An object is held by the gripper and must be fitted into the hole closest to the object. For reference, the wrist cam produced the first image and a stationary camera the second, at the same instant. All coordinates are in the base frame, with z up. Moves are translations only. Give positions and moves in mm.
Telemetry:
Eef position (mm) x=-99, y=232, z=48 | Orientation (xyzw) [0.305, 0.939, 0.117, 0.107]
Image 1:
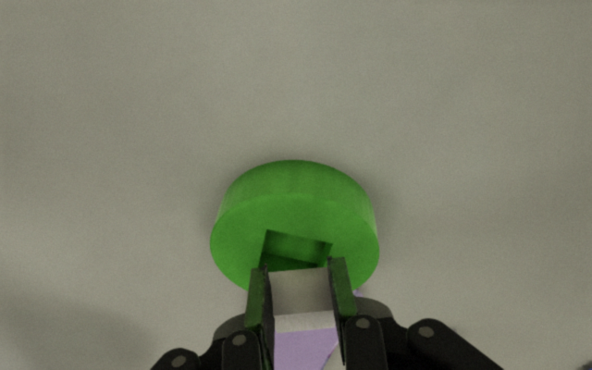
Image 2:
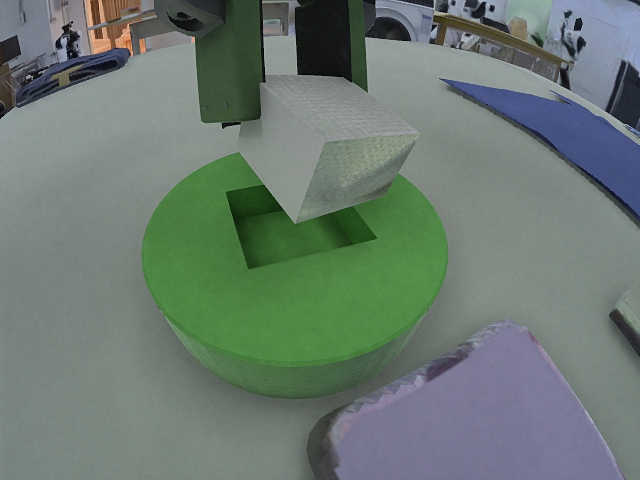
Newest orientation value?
[0.305, 0.939, 0.117, 0.107]
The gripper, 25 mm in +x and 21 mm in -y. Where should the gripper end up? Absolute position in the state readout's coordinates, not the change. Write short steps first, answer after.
Now at x=-99, y=232, z=48
Move by x=25, y=-21, z=0
x: -99 + 25 = -74
y: 232 - 21 = 211
z: 48 + 0 = 48
So: x=-74, y=211, z=48
